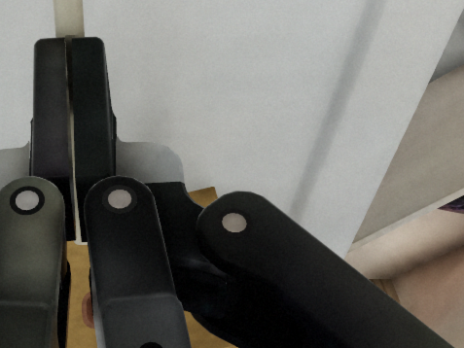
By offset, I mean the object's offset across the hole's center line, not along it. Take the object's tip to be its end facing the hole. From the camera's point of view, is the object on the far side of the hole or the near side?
The far side

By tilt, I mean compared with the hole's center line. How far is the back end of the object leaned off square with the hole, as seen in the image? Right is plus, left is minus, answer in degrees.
11°

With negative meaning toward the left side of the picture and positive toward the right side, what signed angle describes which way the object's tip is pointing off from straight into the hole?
-11°
